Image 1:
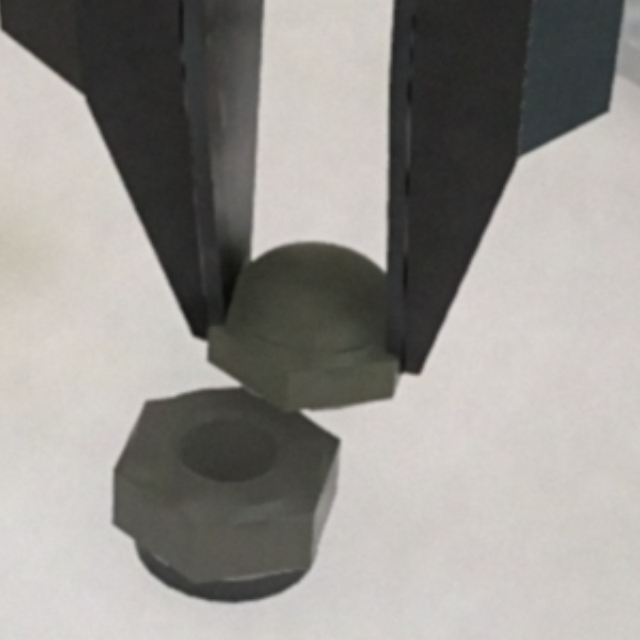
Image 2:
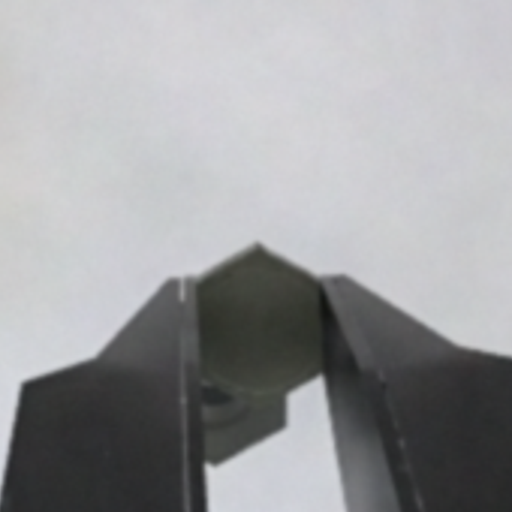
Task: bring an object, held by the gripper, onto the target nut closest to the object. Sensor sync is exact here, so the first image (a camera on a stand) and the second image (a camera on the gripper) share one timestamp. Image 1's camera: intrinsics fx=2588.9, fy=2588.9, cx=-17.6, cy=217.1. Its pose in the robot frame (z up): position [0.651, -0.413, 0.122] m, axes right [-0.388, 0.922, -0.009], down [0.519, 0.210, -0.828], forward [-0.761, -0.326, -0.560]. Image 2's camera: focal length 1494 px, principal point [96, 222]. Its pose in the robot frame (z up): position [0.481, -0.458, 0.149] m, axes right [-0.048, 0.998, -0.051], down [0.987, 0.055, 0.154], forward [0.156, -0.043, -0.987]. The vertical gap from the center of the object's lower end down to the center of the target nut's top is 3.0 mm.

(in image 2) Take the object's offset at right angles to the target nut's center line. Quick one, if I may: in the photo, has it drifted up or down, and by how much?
Up, 7.4 mm

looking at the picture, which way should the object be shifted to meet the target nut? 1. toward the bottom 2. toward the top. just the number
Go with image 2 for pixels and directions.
1

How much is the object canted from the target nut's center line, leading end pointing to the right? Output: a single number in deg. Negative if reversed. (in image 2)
0

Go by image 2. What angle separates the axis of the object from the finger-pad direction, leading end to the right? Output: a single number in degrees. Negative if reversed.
0
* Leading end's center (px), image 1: [310, 357]
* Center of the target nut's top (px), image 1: [229, 444]
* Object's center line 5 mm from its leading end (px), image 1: [315, 299]
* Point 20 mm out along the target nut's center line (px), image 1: [243, 200]
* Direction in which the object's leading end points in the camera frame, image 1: [0.01, 0.83, 0.56]
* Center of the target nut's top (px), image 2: [214, 388]
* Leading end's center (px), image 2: [256, 320]
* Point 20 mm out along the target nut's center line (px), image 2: [221, 452]
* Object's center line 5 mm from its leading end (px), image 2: [259, 332]
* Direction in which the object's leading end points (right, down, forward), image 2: [0.05, -0.15, 0.99]
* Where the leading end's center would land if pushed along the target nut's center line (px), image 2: [254, 313]
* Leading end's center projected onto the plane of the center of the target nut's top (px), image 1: [308, 392]

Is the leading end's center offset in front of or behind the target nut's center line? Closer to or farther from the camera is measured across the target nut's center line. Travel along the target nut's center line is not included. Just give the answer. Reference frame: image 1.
Behind

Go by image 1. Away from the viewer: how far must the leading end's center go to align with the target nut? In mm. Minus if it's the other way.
-6.5

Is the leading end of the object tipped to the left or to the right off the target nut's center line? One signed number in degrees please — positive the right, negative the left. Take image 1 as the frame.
0
